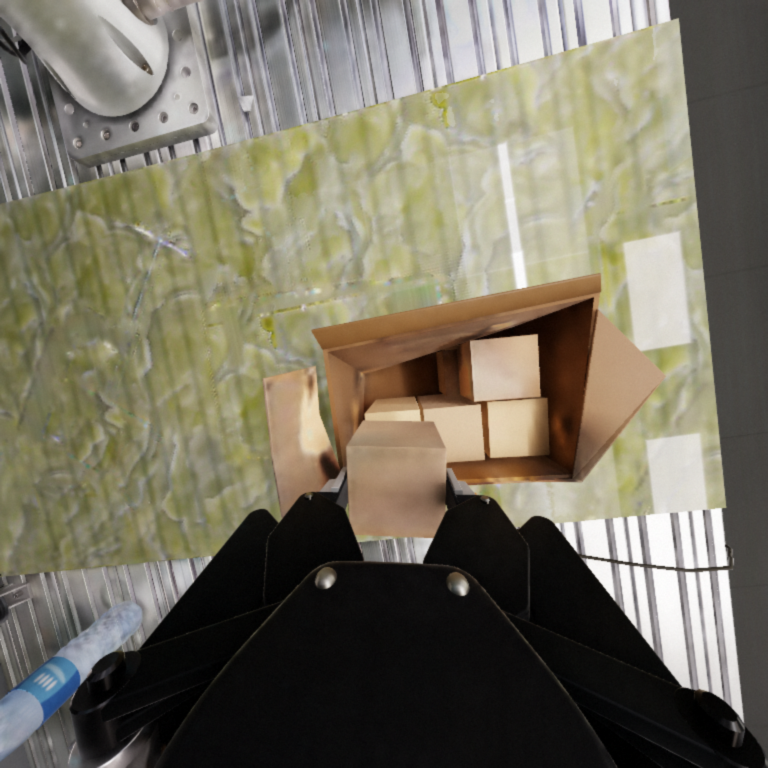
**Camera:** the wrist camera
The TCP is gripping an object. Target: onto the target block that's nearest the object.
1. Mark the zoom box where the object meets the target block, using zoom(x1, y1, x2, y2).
zoom(340, 350, 480, 490)
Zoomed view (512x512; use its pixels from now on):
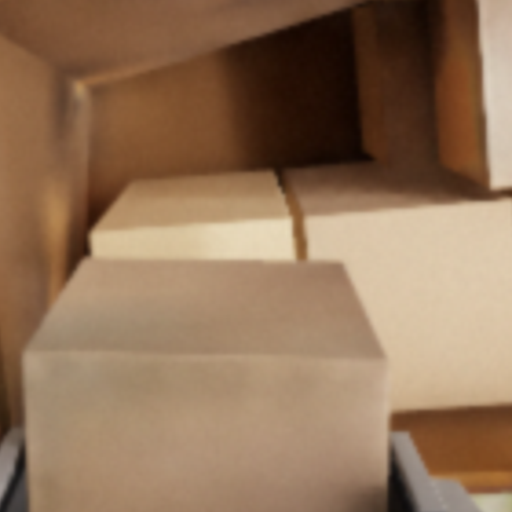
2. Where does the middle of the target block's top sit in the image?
[197, 326]
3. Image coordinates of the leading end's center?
[213, 380]
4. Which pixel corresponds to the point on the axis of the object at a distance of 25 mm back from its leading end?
[213, 434]
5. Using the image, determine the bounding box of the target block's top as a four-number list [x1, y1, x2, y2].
[88, 218, 307, 429]
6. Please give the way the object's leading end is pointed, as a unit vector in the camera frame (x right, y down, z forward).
[0.06, -0.14, 0.99]
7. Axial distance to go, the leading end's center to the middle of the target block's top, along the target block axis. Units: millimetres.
Can't tell exactly at this size: roughly 25 to 52 mm. A closer look would help.
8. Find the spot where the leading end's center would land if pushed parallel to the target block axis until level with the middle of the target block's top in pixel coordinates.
[217, 319]
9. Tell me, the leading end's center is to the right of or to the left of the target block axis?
right
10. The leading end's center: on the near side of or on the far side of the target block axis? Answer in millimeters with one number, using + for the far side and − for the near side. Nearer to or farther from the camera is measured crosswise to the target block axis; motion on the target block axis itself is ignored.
-2.3
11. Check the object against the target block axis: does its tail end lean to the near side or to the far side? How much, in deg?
far side, 4°
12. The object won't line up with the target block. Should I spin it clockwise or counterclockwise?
Spin it 4° counterclockwise.
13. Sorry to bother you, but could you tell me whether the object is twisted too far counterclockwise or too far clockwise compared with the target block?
Clockwise
